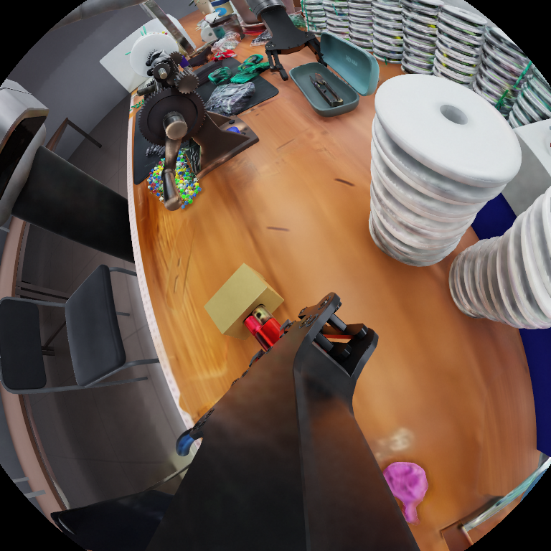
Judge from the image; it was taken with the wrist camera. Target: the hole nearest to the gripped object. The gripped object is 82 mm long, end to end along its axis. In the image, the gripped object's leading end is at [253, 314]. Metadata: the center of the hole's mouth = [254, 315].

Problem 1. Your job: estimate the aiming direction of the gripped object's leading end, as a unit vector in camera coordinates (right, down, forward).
[-0.56, -0.51, 0.65]
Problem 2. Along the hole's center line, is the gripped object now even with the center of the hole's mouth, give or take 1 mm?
yes
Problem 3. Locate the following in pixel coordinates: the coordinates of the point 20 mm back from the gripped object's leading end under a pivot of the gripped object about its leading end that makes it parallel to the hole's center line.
[268, 332]
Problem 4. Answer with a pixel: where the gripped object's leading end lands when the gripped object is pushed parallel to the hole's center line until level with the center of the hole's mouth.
[253, 314]
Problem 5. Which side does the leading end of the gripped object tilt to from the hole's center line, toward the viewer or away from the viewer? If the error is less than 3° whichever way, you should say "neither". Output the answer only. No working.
away
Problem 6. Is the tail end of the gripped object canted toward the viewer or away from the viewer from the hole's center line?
toward
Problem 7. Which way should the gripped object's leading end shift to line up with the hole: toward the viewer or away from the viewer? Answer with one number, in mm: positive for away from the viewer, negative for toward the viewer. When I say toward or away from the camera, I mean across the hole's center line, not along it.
2
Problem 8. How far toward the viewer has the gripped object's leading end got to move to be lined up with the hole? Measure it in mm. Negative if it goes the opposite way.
-2
